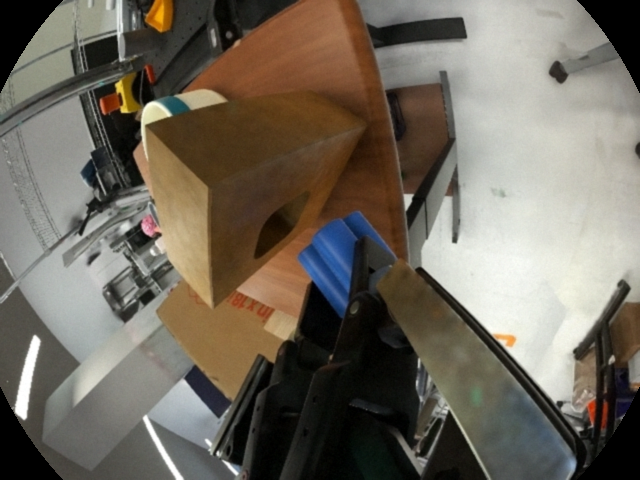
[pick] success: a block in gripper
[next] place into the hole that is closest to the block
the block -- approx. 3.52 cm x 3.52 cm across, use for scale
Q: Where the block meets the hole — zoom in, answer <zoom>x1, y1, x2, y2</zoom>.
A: <zoom>240, 110, 410, 280</zoom>
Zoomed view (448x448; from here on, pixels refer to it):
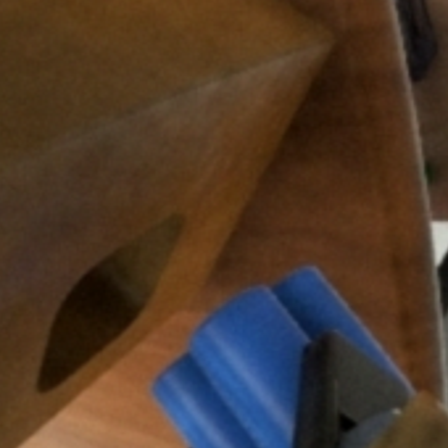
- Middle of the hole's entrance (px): (110, 305)
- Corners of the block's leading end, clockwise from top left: (218, 299), (328, 256), (242, 349), (135, 402)
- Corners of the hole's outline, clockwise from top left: (61, 287), (197, 198), (143, 316), (30, 409)
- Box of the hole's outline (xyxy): [30, 198, 197, 409]
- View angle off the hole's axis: 73.3°
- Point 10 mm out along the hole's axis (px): (146, 335)
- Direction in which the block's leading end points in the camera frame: [-0.59, -0.78, 0.22]
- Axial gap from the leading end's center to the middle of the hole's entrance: 22.6 mm
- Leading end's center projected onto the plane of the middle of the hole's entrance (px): (149, 261)

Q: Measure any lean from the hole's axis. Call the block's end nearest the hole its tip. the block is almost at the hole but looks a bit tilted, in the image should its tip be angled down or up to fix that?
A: its tip should be angled down.

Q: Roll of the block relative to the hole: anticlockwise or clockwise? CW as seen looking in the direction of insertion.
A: Clockwise

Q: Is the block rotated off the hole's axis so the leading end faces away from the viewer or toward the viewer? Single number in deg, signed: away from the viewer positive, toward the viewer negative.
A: +5.1

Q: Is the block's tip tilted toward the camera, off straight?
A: No.

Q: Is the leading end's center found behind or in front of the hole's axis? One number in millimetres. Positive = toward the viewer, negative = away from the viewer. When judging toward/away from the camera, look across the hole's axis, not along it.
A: -1.6
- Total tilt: 14.0°
